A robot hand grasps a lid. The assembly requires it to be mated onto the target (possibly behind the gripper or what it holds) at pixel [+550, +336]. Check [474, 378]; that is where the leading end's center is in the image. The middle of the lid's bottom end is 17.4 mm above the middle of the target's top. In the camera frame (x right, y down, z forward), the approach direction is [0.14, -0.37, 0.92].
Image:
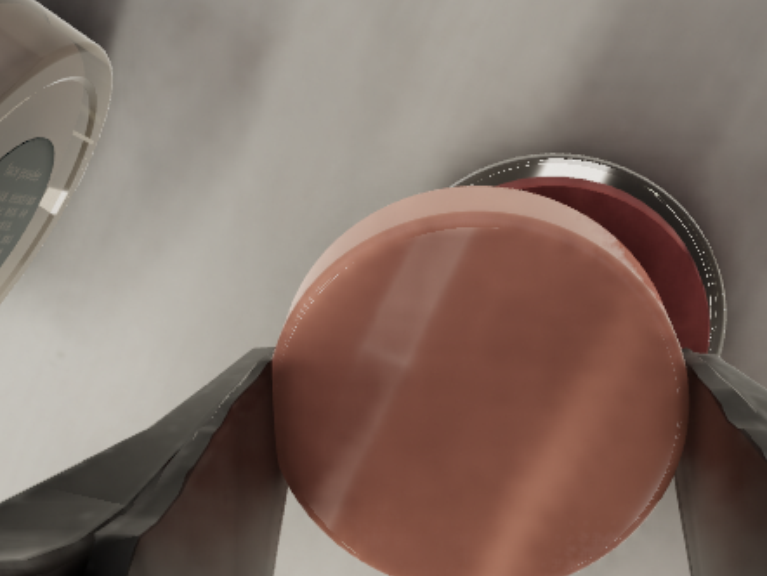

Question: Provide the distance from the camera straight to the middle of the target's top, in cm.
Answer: 16.7 cm
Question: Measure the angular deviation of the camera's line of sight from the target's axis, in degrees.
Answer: 22
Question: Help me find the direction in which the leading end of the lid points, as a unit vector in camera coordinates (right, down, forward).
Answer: [0.07, -0.36, 0.93]
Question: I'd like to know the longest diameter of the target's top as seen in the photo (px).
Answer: 315
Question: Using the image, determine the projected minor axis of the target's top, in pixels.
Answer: 286
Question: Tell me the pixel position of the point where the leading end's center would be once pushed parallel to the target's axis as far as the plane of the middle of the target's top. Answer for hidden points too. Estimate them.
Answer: [482, 332]
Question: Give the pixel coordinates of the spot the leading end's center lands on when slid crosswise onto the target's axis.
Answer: [549, 383]
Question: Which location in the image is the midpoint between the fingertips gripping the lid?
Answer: [475, 340]
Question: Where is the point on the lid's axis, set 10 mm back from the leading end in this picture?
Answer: [474, 408]
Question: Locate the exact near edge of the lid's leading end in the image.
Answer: [487, 185]
